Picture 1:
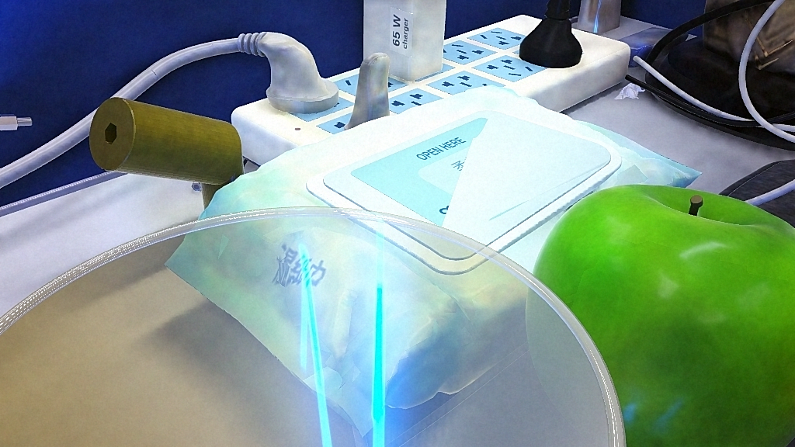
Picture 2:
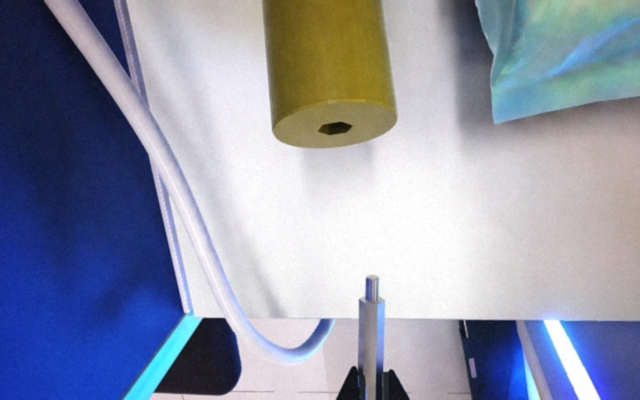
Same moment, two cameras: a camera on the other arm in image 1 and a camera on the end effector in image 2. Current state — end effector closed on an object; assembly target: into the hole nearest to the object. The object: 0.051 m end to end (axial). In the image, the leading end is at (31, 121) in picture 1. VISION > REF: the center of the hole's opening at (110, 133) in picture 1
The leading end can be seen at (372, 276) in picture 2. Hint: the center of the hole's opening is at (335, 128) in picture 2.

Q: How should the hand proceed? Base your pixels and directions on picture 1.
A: Swing the object's tail end 13.1° toward the top of the picture and 12.2° toward the viewer, pivoting on its leading end. Shift the object 4.6 mm away from the viewer. Then slide it straight in.
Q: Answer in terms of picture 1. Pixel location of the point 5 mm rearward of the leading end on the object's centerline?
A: (15, 121)
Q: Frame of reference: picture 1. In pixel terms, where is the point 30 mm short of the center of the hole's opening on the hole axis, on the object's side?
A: (36, 120)
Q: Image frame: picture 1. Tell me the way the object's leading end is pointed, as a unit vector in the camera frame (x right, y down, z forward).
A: [0.74, -0.13, 0.66]
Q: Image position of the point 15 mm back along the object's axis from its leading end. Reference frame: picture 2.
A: (371, 343)
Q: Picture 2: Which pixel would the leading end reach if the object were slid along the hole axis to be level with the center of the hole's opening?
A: (354, 125)
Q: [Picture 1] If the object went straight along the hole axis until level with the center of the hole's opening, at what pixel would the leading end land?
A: (117, 136)
